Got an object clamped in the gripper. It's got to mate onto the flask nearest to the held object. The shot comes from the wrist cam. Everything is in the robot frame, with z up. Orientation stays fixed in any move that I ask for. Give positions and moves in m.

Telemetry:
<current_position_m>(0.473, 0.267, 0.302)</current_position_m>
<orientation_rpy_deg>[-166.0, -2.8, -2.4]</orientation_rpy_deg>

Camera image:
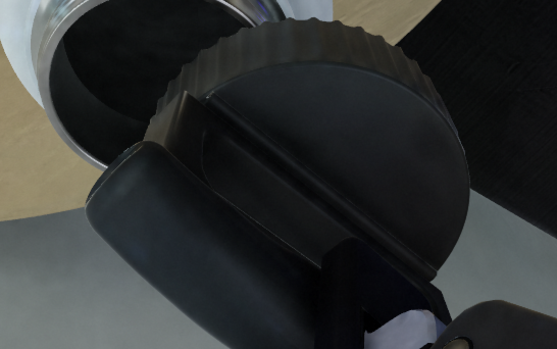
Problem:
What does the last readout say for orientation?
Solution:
[-166.0, -2.8, -2.4]

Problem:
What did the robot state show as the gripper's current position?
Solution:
(0.473, 0.267, 0.302)
